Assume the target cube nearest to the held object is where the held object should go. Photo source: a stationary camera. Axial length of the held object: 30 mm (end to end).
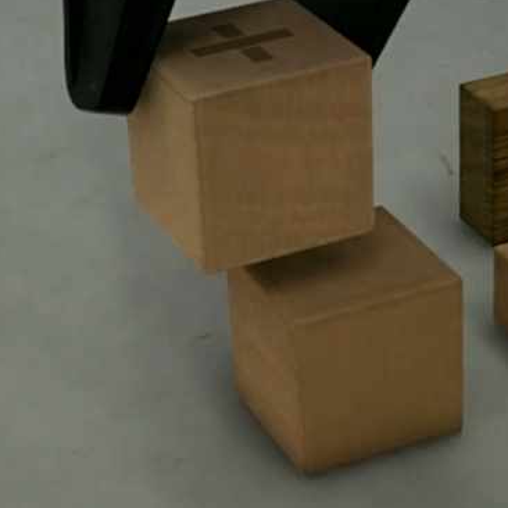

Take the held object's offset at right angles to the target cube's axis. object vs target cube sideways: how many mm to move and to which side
14 mm, right
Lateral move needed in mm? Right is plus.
14 mm
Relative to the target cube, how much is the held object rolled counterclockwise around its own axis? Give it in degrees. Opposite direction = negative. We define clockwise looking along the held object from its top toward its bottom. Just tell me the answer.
2
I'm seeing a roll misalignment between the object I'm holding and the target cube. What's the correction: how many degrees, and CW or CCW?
2° CW
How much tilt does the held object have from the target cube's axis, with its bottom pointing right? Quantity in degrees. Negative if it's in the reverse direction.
-1
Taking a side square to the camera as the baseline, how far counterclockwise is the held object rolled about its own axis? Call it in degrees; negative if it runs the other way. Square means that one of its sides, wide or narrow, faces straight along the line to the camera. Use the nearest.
23
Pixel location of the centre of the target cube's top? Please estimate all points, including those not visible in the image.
(341, 259)
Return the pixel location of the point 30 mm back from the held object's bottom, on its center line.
(242, 42)
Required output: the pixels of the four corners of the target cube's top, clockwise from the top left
(221, 242), (383, 202), (466, 277), (294, 323)
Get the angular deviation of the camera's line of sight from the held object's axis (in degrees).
62 degrees
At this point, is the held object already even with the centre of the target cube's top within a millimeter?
no
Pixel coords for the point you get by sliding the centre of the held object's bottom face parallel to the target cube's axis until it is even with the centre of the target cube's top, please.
(255, 263)
